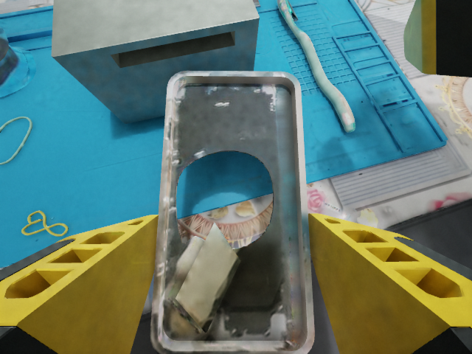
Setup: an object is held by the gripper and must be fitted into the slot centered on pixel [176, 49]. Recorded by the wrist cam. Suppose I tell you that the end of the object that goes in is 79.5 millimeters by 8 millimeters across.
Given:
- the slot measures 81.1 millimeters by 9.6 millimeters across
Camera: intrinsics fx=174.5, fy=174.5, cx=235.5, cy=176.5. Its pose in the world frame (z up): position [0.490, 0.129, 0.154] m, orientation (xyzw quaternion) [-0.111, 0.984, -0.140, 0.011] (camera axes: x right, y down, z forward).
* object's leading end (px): (234,75)
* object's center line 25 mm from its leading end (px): (234,113)
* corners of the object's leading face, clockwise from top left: (177,70), (290,71), (286,80), (181,79)
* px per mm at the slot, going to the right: 1.5
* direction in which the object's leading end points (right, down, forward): [0.00, -0.99, 0.15]
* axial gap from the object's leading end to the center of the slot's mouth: 32 mm
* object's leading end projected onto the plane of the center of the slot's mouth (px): (222,38)
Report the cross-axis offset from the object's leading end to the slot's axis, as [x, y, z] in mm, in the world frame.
[28.2, 14.5, -1.9]
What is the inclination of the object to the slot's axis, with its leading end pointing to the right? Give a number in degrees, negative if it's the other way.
15
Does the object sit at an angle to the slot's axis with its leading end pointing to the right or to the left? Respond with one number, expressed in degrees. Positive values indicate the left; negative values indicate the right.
-15
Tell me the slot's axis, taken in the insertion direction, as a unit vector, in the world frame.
[0.46, -0.89, 0.00]
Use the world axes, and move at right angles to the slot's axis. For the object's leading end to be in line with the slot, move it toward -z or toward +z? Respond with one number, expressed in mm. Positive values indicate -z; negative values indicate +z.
2
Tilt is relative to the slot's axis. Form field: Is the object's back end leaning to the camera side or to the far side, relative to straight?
The back end leans 7° to the far side.
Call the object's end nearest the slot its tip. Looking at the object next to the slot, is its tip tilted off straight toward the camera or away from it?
Its tip is tilted off toward the camera.
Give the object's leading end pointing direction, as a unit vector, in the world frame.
[0.22, -0.97, 0.13]
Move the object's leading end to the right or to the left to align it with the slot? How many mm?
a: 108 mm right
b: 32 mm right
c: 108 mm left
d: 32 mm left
d
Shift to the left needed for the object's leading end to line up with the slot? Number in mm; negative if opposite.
32
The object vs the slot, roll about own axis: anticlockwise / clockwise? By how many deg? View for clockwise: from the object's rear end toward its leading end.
0°
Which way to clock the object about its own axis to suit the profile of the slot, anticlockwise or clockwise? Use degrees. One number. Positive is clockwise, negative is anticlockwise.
0
